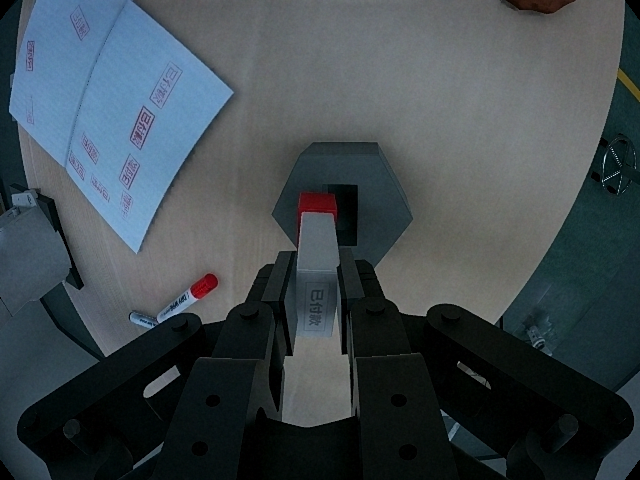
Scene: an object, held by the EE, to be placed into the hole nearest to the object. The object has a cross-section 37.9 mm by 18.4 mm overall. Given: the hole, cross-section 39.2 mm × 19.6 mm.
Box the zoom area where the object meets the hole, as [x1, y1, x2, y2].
[190, 130, 380, 320]
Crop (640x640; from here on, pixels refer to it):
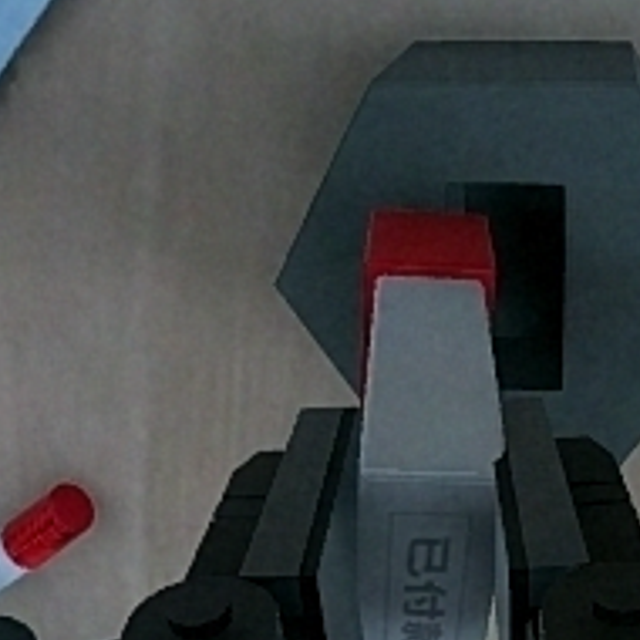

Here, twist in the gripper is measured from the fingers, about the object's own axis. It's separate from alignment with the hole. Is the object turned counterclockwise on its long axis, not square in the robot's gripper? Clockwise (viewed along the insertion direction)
no

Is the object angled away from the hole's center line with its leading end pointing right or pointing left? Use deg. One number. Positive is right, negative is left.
-10

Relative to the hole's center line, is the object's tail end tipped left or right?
right

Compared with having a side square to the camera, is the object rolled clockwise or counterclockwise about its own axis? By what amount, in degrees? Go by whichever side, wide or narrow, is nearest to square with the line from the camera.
clockwise, 4°

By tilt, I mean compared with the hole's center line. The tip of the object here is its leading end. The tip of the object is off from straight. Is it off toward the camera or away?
away

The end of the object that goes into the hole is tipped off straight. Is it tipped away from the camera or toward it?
away

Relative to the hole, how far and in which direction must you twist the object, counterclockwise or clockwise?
Twist it 7° counterclockwise.

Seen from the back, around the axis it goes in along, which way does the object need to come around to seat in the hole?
Counterclockwise

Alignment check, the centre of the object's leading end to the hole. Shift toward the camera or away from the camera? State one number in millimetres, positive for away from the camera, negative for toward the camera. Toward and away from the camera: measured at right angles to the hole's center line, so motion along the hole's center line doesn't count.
-6.3

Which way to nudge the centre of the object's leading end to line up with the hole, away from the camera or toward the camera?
toward

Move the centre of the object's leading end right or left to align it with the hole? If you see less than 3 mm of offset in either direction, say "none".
right

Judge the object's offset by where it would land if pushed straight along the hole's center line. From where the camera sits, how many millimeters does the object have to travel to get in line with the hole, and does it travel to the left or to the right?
12.3 mm, to the right

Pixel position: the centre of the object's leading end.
(422, 315)

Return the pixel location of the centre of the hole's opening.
(506, 292)

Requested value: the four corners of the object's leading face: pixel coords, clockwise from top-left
(371, 207), (486, 213), (467, 412), (364, 407)

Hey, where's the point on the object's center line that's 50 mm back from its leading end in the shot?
(423, 507)

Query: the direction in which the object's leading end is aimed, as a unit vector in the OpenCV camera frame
[-0.02, -0.51, 0.86]

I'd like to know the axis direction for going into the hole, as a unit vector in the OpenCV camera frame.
[0.17, -0.51, 0.84]

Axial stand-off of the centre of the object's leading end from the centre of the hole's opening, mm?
5.8 mm

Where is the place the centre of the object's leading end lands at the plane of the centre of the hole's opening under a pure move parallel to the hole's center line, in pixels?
(428, 300)

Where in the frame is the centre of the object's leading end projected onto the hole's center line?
(502, 307)

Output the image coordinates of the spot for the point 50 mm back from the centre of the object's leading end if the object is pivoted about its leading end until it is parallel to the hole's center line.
(346, 505)

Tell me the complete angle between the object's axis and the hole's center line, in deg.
11°
